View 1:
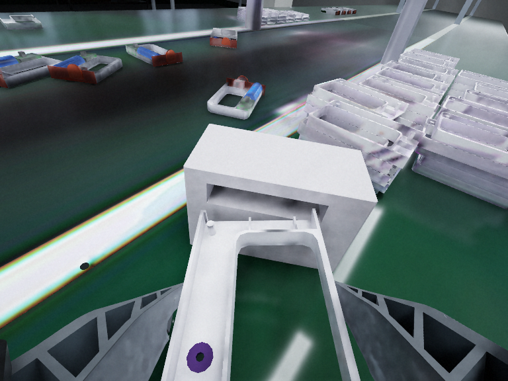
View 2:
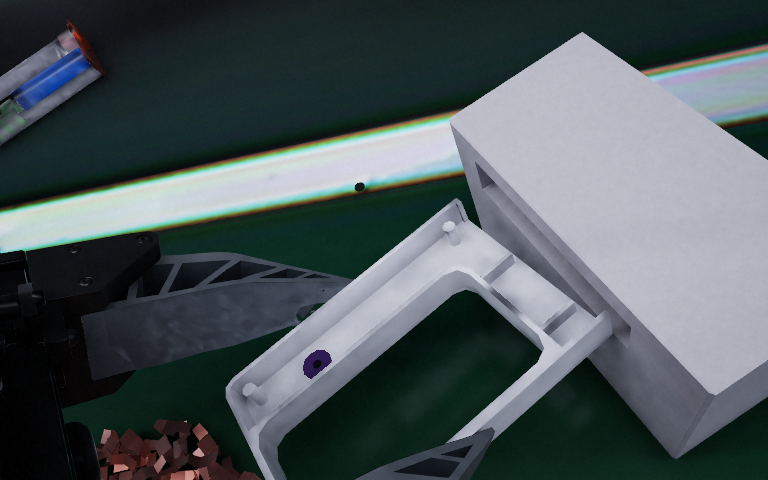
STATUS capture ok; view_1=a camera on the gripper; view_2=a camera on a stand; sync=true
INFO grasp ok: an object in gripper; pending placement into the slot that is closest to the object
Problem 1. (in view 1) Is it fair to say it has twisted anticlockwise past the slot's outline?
Yes
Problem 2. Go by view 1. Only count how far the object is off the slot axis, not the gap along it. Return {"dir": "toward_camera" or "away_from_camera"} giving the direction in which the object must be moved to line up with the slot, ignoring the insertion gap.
{"dir": "toward_camera"}
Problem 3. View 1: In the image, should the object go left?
No
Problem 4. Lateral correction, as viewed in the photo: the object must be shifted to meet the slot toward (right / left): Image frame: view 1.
Right
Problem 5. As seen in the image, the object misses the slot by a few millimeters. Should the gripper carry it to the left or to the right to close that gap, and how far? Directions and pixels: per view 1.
To the right, 3.1 mm
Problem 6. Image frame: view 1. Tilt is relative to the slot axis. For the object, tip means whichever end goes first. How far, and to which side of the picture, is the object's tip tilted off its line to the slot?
8° to the left
